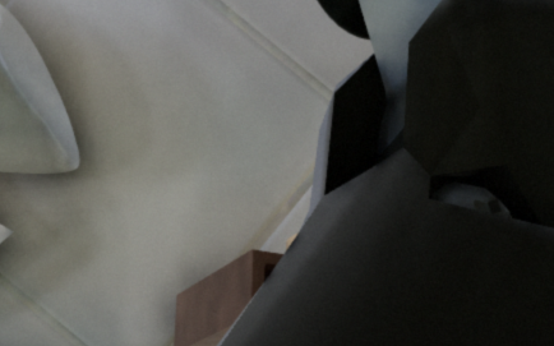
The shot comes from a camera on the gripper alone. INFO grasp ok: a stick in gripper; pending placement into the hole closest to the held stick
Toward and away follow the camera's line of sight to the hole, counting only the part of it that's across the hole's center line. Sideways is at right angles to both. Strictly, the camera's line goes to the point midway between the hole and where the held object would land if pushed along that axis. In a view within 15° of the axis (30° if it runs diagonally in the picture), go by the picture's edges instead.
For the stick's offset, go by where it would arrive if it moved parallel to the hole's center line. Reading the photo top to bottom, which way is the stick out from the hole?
Toward the top
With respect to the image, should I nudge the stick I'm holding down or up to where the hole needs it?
down
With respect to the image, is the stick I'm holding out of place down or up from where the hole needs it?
up
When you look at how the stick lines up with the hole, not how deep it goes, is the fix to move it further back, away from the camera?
No
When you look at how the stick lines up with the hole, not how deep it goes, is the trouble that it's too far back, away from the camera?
Yes
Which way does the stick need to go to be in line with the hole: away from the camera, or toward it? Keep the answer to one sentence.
It needs to go toward the camera.
